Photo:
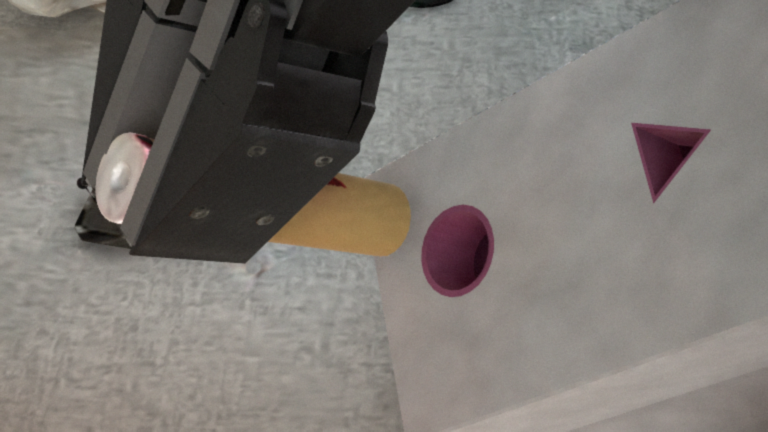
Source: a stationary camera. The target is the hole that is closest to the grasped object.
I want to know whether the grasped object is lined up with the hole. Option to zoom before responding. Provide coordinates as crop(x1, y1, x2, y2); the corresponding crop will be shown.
crop(260, 80, 550, 370)
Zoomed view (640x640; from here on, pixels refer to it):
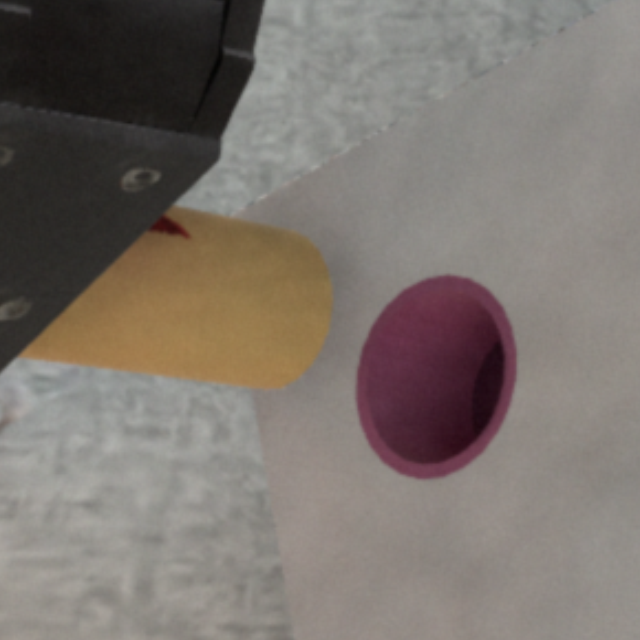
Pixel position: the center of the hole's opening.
x=434, y=376
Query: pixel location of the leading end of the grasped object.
x=276, y=308
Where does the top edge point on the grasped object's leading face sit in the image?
x=291, y=228
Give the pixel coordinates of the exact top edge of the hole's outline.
x=455, y=288
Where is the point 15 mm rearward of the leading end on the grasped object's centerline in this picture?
x=171, y=292
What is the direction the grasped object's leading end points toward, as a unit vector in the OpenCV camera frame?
[0.71, 0.12, 0.69]
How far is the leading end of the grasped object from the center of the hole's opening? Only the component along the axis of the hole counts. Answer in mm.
16.0 mm
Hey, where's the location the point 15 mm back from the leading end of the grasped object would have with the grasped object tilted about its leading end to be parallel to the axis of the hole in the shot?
x=175, y=283
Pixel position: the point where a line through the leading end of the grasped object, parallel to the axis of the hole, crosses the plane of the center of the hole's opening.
x=375, y=333
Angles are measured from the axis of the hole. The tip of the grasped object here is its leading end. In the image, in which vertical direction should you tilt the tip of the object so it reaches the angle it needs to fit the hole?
Down
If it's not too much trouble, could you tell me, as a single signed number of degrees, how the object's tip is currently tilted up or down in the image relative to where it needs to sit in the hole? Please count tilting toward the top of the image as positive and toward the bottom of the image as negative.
+3°
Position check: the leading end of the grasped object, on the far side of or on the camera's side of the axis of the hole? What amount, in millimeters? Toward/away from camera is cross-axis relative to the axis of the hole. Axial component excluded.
9.8 mm to the far side
